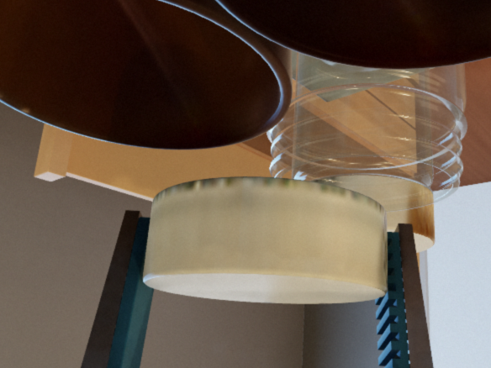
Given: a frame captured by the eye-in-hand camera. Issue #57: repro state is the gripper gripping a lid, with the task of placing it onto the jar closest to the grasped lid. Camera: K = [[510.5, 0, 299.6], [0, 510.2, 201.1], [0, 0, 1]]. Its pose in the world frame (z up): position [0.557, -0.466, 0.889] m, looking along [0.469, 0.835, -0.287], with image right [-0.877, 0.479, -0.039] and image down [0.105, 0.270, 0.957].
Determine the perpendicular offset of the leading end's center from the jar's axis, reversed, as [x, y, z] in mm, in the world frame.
[-16.2, 25.9, 0.0]
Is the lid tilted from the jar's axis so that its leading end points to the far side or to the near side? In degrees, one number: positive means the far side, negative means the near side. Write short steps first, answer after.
Leading end at (270, 214)
20 mm back along its center line: (266, 289)
If it were straight, that would be at (266, 289)
The difference has a component of 0.0 px to the near side
At about 0.6 px/mm, that's 0.0 / 0.6 = 0.0 mm
Its rear end leans asin(0.0 / 20) = 0° that way
So: 0
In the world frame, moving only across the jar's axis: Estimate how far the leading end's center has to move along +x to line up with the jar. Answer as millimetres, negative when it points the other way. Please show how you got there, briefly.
Move right ≈ 26.2 mm, along [-0.89, 0.45, 0.00]
Move to the far side ≈ 15.7 mm, along [0.45, 0.89, 0.00]
x: 26.2 × -0.89 + 15.7 × 0.45 = -16.3 mm
So: -16.3
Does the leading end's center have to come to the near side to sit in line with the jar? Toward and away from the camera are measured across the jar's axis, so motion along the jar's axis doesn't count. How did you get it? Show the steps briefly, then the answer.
Leading end at (270, 214), jar at (364, 188)
Gap along the axis ≈ 13.2 mm
Pushed straight on, it lands at (273, 168)
Its miss has a component of 18.1 px to the near side
Scale that way ≈ 1.15 px/mm
Offset = 18.1 / 1.15 = 15.7 mm
So: No
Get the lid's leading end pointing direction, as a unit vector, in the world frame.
[0.00, 0.00, -1.00]
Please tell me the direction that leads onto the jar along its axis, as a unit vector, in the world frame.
[0.00, 0.00, -1.00]
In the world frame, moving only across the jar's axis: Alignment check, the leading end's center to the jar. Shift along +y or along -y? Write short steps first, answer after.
Move right ≈ 26.2 mm, along [-0.89, 0.45, 0.00]
Move to the far side ≈ 15.7 mm, along [0.45, 0.89, 0.00]
y: 26.2 × 0.45 + 15.7 × 0.89 = 25.8 mm
So: +y
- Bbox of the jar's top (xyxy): [272, 154, 460, 213]
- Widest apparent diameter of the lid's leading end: 234 px
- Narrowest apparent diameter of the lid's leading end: 62 px
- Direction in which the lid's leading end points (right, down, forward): [0.04, -0.96, 0.29]
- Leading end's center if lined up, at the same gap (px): (363, 231)
